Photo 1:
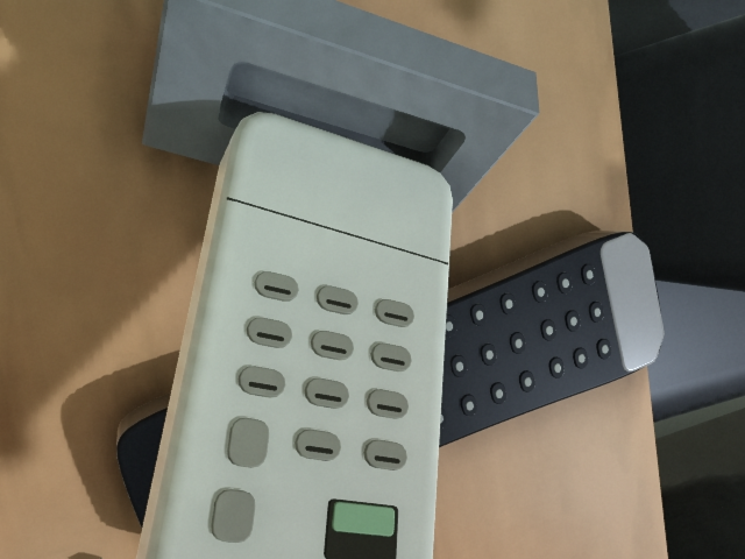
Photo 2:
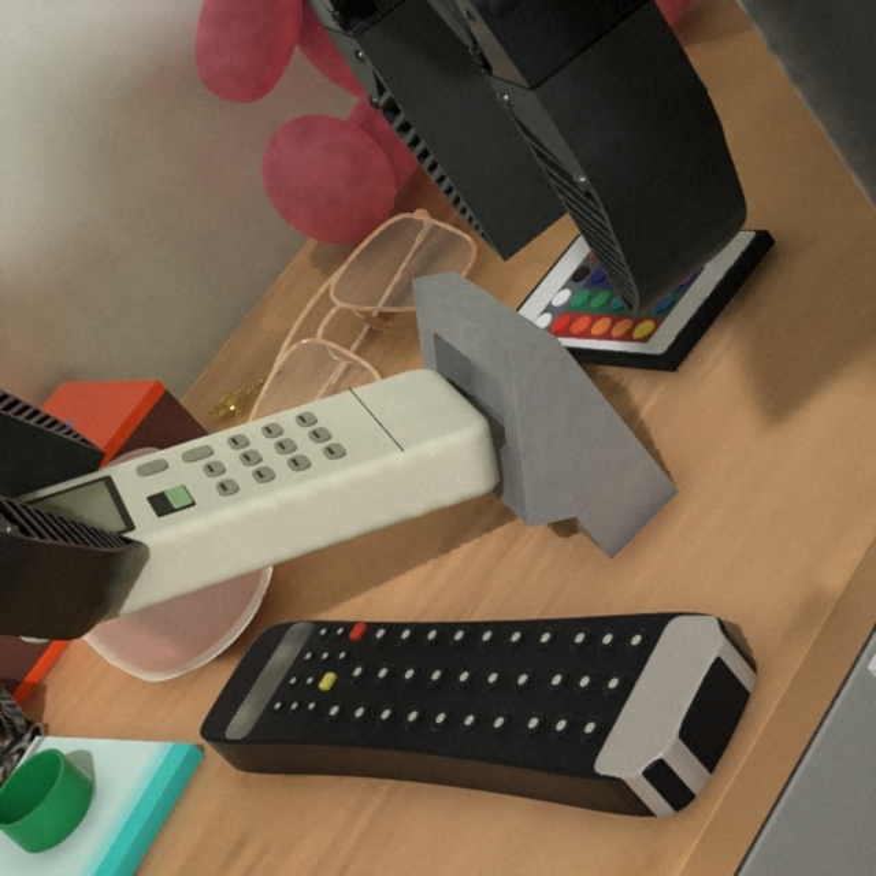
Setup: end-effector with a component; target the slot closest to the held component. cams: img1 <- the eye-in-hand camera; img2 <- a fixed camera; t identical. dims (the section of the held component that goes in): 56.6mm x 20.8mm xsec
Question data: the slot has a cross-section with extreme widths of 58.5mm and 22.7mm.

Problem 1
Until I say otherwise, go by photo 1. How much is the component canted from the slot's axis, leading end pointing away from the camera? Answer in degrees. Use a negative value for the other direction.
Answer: -6
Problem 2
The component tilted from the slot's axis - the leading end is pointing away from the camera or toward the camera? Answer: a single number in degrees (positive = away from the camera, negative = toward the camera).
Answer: -6
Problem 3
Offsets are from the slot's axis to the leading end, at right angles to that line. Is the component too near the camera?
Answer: No
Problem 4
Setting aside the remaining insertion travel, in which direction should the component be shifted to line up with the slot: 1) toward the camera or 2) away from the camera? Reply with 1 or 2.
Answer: 1
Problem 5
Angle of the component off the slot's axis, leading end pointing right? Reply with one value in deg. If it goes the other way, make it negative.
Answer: +1
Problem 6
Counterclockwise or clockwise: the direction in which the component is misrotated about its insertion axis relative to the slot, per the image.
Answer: clockwise
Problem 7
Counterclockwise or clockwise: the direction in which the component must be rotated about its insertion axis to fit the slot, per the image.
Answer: counterclockwise
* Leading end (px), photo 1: (340, 156)
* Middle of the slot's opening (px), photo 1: (342, 128)
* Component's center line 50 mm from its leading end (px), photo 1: (316, 342)
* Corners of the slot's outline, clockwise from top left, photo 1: (233, 58), (470, 133), (430, 185), (215, 123)
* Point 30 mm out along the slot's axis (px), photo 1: (332, 230)
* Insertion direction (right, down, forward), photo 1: [0.05, -0.87, 0.49]
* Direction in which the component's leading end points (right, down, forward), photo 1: [0.09, -0.91, 0.41]
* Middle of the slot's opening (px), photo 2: (468, 391)
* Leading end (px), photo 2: (469, 422)
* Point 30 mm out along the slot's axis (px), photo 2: (369, 413)
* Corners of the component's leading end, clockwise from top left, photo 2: (434, 365), (492, 419), (505, 482), (447, 425)
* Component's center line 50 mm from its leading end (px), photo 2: (306, 476)
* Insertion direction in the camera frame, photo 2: [0.94, -0.21, 0.26]
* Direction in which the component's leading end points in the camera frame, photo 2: [0.92, -0.31, 0.23]
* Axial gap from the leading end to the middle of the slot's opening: 1.7 mm
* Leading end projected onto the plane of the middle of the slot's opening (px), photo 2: (474, 421)
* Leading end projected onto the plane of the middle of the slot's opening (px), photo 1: (340, 151)
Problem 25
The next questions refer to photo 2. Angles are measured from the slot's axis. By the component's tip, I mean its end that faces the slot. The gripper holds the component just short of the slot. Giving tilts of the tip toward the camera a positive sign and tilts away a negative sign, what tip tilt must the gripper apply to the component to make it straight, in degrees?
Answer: -2°
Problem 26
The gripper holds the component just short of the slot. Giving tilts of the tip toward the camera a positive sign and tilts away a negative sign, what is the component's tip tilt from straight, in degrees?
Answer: +2°
